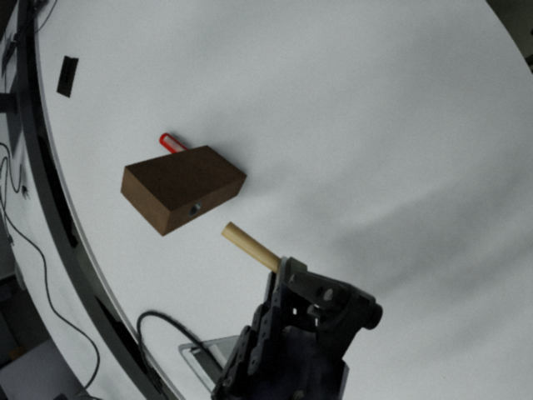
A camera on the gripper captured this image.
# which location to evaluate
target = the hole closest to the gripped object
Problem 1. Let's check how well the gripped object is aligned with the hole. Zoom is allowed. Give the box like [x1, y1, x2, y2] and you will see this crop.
[170, 160, 300, 290]
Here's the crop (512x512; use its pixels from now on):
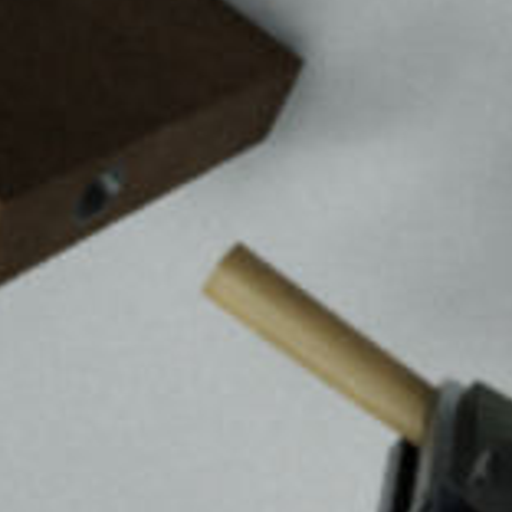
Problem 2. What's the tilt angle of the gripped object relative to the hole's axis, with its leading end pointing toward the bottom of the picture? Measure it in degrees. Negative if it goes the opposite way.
4
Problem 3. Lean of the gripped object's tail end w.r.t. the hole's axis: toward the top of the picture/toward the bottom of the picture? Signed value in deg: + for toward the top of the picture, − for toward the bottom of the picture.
4
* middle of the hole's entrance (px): [99, 195]
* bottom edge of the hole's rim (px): [77, 220]
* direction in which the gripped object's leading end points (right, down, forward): [-0.81, -0.58, 0.08]
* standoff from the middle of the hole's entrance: 29.9 mm
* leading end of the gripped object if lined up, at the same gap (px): [205, 287]
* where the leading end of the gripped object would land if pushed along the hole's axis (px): [114, 175]
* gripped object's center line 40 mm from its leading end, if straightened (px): [378, 397]
